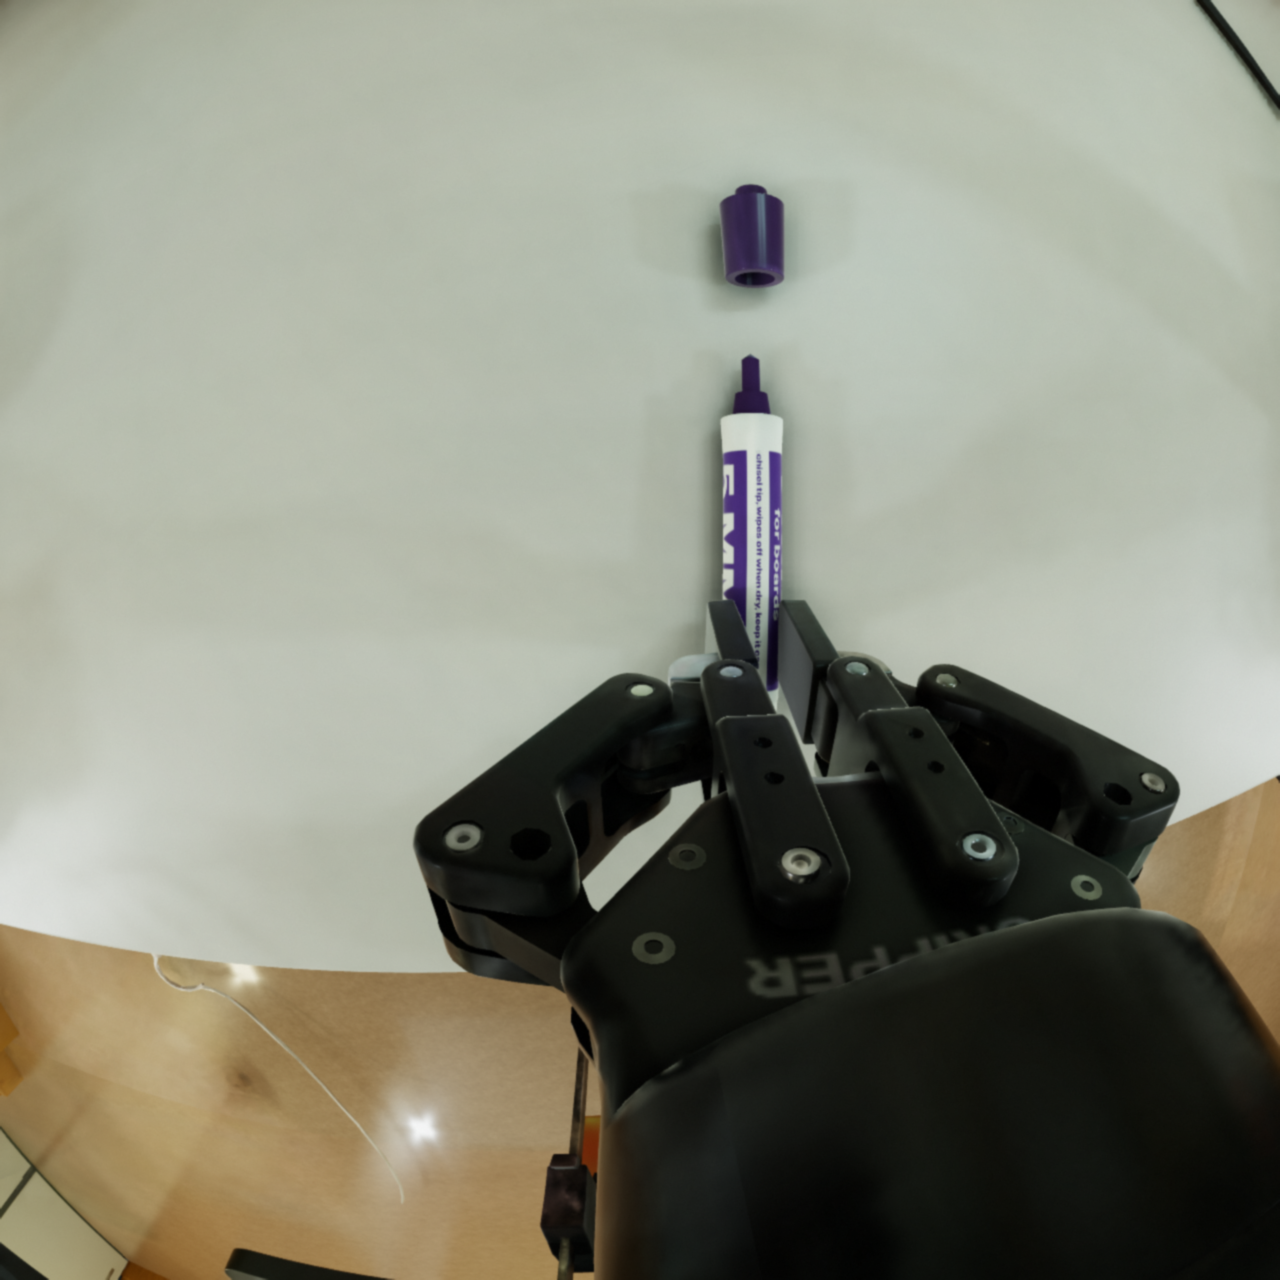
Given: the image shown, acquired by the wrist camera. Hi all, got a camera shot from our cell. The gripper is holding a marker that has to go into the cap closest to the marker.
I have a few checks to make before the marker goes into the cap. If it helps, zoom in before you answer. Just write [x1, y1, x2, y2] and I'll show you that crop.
[630, 200, 880, 450]
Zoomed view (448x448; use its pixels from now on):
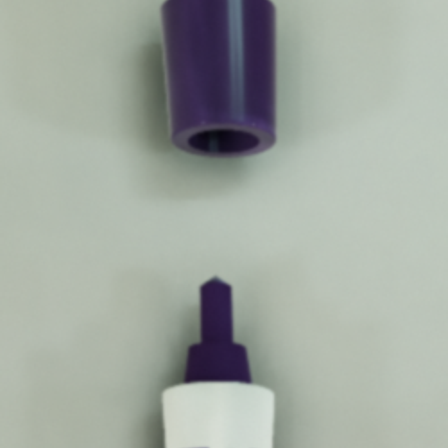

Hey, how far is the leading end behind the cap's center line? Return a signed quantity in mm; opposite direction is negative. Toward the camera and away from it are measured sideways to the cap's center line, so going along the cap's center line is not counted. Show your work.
Leading end at (215, 275), cap at (223, 141)
Gap along the axis ≈ 21.9 mm
Pushed straight in, it lands at (212, 146)
Its miss has a component of 4.9 px away from the viewer
Scale that way ≈ 2.1 px/mm
Offset = 4.9 / 2.1 = 2.3 mm
Answer: 2.3

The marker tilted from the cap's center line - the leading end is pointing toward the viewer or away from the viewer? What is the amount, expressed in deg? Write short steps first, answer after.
If it were straight, the marker would be seen about 76° from end-on
It's seen about 72° from end-on
Its tail end leans 76 - 72 = 4° toward the viewer, so its leading end points away from the viewer
Answer: away, 4 deg
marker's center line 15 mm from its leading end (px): (217, 367)
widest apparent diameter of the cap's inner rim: 72 px
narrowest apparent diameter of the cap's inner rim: 24 px
